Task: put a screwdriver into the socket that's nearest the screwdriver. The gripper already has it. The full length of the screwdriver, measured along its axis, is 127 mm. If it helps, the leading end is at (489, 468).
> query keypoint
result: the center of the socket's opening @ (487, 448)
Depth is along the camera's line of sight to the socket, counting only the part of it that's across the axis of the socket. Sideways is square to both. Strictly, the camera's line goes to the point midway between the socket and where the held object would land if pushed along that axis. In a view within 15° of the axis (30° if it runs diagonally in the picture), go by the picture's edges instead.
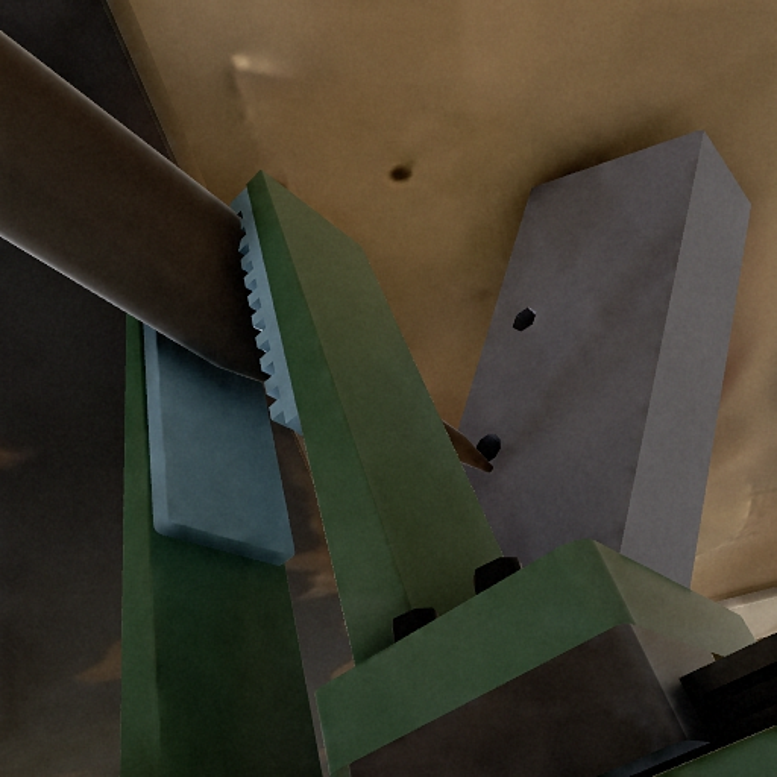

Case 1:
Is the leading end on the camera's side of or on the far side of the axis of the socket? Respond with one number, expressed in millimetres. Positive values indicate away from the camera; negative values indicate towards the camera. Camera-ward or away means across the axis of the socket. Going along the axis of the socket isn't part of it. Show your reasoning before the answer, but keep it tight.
Leading end at (489, 468), socket at (487, 448)
Gap along the axis ≈ 1.2 mm
Pushed straight in, it lands at (492, 470)
Its miss has a component of 17.0 px towards the camera
Scale that way ≈ 3.18 px/mm
Offset = 17.0 / 3.18 = 5.3 mm
So: -5.3

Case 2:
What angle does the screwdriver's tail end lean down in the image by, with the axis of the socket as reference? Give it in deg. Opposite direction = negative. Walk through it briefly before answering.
Leading end at (489, 468)
50 mm back along its center line: (323, 356)
If it were straight, that would be at (322, 355)
The difference has a component of 0.2 px up in the image
At about 5.59 px/mm, that's 0.2 / 5.59 = 0.0 mm
Its tail end leans asin(0.0 / 50) = 0° that way
So: 0

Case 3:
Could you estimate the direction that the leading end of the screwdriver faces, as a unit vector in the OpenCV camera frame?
[0.67, 0.47, 0.57]

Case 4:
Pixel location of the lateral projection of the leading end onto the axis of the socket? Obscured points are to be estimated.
(484, 446)
